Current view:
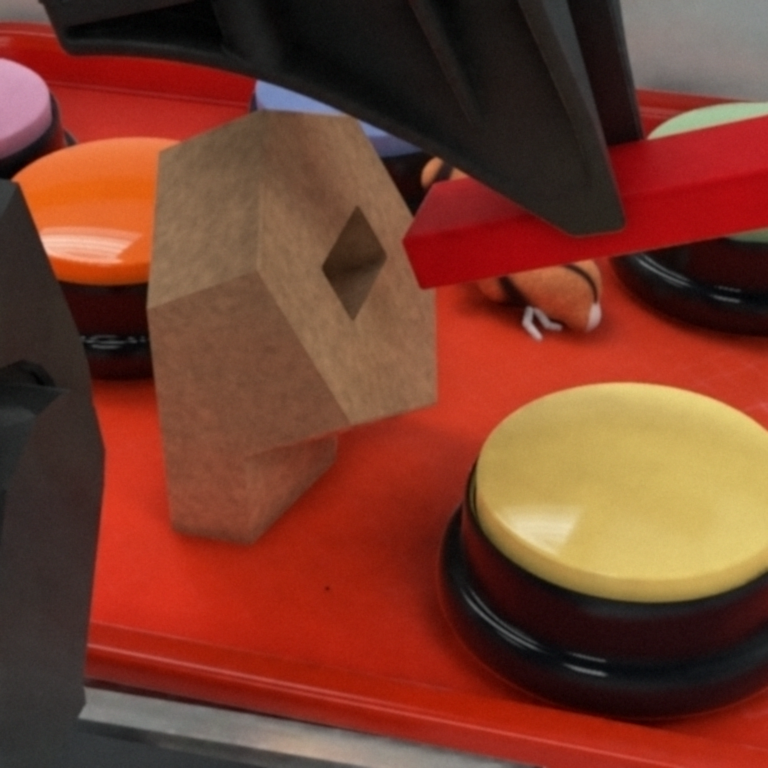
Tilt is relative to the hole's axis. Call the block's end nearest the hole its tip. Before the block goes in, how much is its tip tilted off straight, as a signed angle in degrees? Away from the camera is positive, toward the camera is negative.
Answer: -3°
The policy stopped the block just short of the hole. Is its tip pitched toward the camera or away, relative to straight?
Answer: Its tip is pitched toward the camera.
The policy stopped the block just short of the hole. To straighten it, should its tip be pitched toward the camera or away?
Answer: Its tip should be pitched away from the camera.
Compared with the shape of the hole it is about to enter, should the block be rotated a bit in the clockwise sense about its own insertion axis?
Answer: No
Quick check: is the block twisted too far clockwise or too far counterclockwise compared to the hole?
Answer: clockwise
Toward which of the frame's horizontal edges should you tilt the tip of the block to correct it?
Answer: Toward the bottom edge
